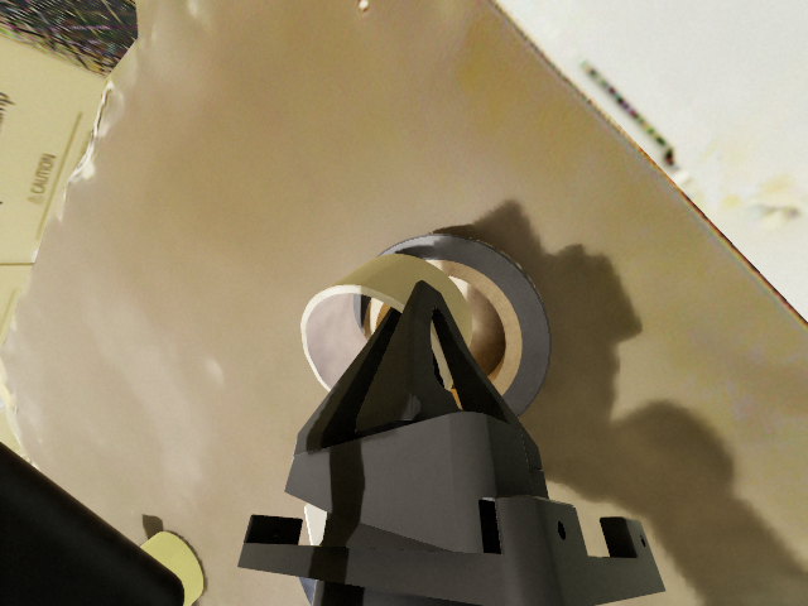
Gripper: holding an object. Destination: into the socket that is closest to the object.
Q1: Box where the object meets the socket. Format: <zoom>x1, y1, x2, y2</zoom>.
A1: <zoom>210, 120, 530, 440</zoom>
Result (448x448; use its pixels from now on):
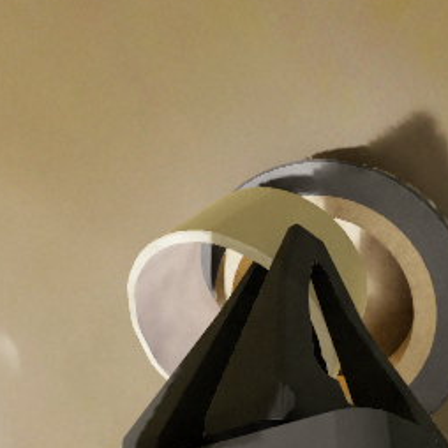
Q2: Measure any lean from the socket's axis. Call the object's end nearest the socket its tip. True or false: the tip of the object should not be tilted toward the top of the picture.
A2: True
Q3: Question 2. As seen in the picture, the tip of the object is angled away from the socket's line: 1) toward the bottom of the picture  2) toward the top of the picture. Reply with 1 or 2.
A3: 2
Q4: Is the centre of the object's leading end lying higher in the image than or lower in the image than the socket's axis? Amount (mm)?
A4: Higher, 17 mm
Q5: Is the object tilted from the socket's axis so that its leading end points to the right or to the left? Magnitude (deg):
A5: Right, 5.3°
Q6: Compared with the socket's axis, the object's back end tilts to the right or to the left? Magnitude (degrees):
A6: Left, 5.3°
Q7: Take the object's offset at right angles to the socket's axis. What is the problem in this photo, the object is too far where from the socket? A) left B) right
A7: A
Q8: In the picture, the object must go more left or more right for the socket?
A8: More right
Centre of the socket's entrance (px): x=315, y=309
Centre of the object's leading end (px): x=273, y=277
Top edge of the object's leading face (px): x=261, y=186
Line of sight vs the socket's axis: 21.7°
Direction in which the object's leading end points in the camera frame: [0.41, -0.43, 0.80]
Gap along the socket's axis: 14 mm
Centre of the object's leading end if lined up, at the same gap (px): x=307, y=318
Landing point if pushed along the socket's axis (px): x=284, y=271
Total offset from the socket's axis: 23 mm
